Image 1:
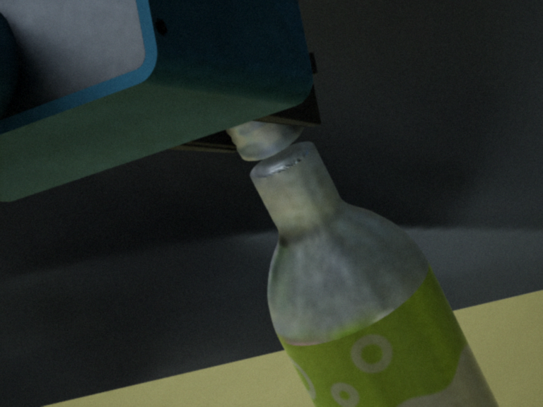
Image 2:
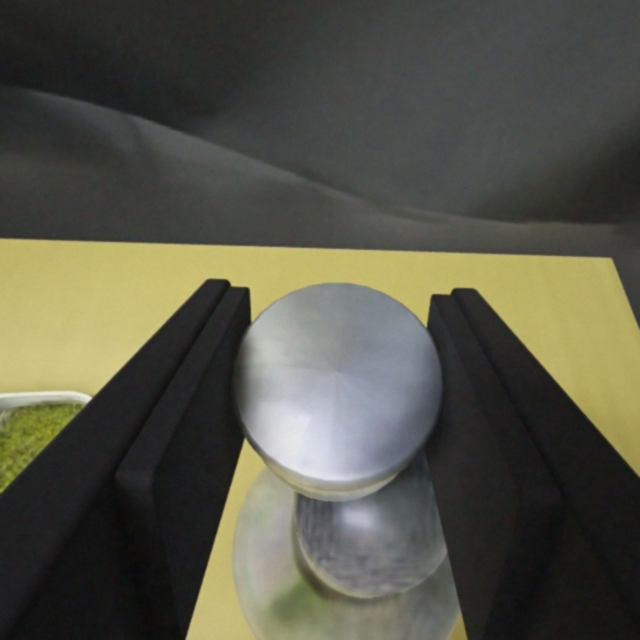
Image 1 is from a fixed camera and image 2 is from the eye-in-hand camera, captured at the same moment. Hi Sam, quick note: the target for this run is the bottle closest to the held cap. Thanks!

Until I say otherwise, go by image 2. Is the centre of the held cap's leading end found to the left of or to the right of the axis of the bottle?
left

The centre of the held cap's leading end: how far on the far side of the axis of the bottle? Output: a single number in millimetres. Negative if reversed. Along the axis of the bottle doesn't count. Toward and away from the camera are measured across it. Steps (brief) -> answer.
Image 2: bottom at (334, 413), bottle at (374, 500)
Image 1: bottom at (274, 139), bottle at (281, 160)
Let g be the gap along the axis, d the offset away from image 2's camera, and s the offset to the right in image 2
s ≈ -10.4 mm
In image 2 it looks 8.5 mm out along the axis: 0.22 g + 0.94 d + 0.27 s = 8.5
In image 1 it looks 8.2 mm out along the axis: 0.95 g + 0.2 d - 0.22 s = 8.2
Solving: g = 3.9 mm, d = 11.1 mm
Answer: 11.1

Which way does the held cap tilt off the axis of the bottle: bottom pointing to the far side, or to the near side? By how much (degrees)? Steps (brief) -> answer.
If it were straight, the held cap would be seen about 21° from end-on
It's seen about 14° from end-on
Its upper end leans 21 - 14 = 7° to the near side, so its bottom points to the far side
Answer: 7° to the far side
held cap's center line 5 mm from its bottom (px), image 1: (268, 129)
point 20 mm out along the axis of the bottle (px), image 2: (391, 470)
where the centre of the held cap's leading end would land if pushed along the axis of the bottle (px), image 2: (333, 421)
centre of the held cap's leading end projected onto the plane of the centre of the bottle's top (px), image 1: (279, 148)
